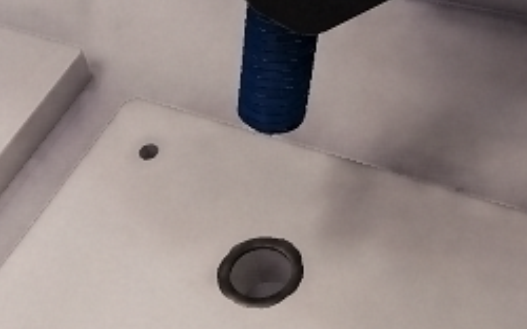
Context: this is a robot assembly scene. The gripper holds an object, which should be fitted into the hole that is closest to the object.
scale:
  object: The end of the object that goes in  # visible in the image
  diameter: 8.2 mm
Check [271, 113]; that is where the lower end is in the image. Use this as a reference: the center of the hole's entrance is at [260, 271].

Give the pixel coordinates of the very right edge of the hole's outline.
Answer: [291, 264]

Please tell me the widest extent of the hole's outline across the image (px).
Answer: 62

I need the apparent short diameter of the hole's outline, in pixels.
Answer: 50

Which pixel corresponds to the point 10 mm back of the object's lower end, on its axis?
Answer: [279, 46]

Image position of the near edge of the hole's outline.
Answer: [265, 297]

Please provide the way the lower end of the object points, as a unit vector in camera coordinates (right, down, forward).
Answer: [0.08, 0.67, 0.74]

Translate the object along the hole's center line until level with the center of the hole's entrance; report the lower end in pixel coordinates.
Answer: [299, 253]

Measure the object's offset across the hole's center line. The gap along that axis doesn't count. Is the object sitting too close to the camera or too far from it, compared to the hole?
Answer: Too far

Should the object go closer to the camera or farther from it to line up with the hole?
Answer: Closer

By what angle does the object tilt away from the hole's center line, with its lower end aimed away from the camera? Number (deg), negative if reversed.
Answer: -5

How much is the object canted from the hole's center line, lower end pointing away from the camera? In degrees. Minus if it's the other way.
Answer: -5

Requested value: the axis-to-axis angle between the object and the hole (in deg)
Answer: 15
